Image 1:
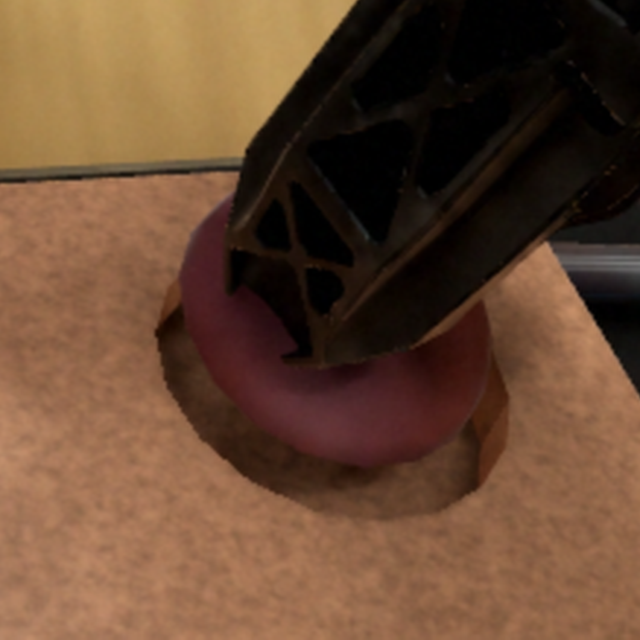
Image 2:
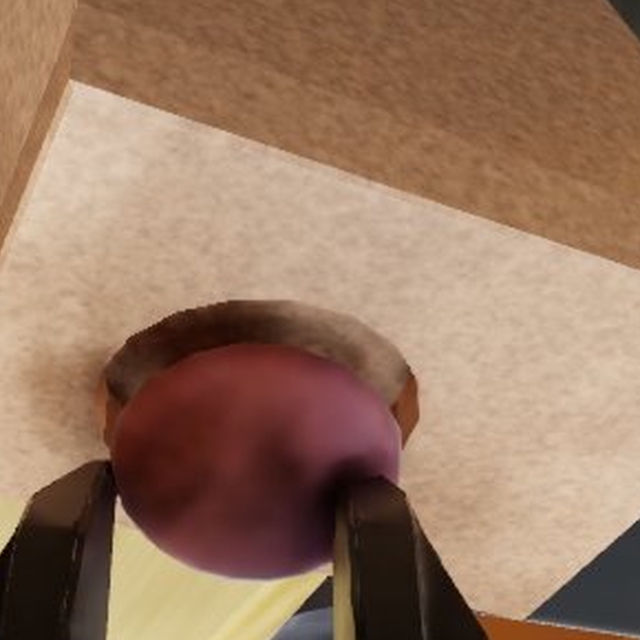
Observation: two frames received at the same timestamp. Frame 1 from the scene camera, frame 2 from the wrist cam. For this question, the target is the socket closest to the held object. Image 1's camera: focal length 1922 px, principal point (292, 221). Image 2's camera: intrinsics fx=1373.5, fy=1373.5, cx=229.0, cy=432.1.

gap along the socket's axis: 3.3 mm
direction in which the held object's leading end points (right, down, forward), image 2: [0.01, -0.67, 0.74]
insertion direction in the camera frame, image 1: [-0.30, 0.69, 0.66]
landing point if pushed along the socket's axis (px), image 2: (256, 428)
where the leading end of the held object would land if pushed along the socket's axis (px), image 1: (317, 348)
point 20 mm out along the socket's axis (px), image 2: (257, 533)
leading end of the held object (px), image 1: (326, 330)
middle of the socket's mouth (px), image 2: (256, 413)
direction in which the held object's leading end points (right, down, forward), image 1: [-0.41, 0.58, 0.71]
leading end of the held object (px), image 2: (256, 447)
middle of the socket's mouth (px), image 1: (336, 366)
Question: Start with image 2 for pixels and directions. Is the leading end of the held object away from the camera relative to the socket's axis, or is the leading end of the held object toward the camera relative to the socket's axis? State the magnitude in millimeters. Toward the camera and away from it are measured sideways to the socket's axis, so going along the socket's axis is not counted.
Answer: 3.4 mm away
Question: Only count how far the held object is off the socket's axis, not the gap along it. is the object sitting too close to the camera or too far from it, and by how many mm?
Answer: too far from the camera, 3.4 mm
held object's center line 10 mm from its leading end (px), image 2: (256, 498)
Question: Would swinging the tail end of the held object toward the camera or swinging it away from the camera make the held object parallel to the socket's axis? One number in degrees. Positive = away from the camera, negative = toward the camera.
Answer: 9
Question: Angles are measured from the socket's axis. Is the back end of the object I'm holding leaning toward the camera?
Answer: Yes.
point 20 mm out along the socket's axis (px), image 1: (392, 255)
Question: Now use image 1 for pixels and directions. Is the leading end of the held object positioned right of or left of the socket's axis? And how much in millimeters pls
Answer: 3.0 mm left
